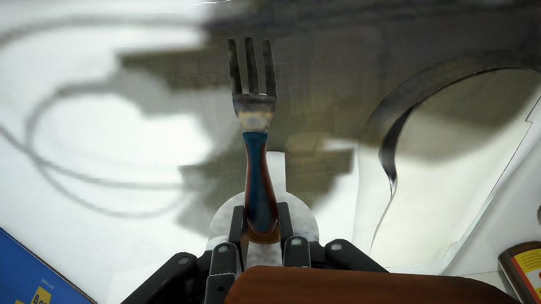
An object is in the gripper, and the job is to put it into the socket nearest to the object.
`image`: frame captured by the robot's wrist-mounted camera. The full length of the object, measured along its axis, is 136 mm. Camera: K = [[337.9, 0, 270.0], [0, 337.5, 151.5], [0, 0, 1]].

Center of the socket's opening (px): (263, 231)
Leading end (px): (262, 233)
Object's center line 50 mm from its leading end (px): (259, 183)
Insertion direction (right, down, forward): [0.01, 0.69, 0.72]
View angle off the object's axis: 33.1°
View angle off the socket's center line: 30.5°
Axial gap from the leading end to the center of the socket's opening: 3 mm
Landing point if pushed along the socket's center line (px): (263, 235)
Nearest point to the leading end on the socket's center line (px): (263, 229)
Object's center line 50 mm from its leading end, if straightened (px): (260, 187)
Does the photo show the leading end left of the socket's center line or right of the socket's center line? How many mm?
0 mm
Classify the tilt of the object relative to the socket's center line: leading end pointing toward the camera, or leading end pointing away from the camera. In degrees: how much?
Toward, 2.9°
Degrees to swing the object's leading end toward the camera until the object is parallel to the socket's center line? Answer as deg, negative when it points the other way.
-2.9
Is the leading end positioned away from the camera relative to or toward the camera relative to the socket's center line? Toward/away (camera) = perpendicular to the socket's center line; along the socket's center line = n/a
Toward
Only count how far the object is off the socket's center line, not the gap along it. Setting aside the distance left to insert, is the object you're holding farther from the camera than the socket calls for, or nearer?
Nearer
